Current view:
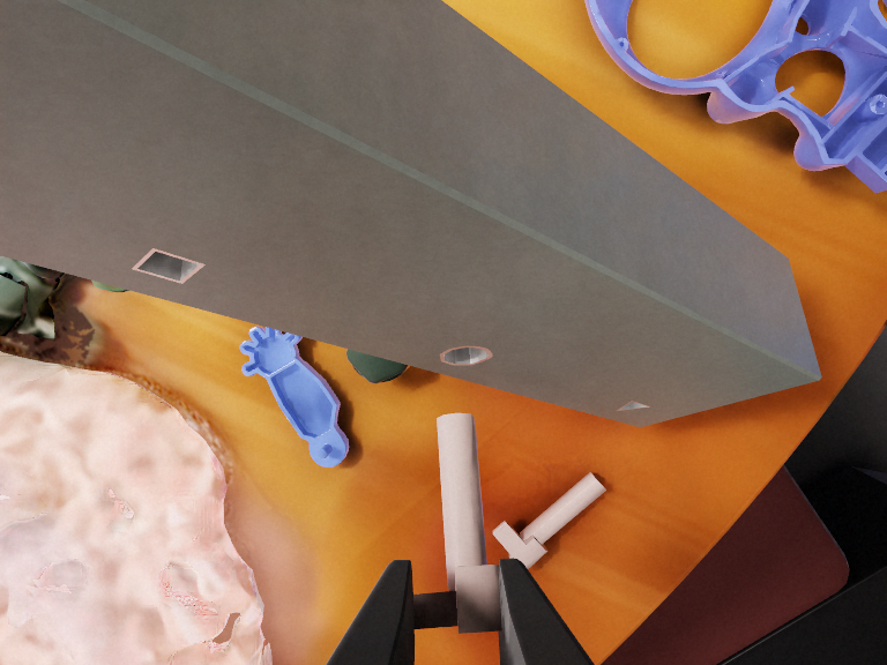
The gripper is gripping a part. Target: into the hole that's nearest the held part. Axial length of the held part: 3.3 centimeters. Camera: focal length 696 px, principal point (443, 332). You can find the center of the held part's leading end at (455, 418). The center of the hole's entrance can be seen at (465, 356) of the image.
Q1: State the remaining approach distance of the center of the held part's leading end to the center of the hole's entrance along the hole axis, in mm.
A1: 12 mm
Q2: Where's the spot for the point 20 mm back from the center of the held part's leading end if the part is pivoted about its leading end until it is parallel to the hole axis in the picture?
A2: (463, 544)
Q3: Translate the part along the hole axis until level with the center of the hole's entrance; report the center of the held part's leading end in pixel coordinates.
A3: (451, 349)
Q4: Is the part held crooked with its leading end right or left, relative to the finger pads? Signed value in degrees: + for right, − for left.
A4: -3
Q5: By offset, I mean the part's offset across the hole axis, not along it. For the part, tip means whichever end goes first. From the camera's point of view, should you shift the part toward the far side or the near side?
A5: The far side
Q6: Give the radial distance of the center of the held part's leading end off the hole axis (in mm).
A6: 4
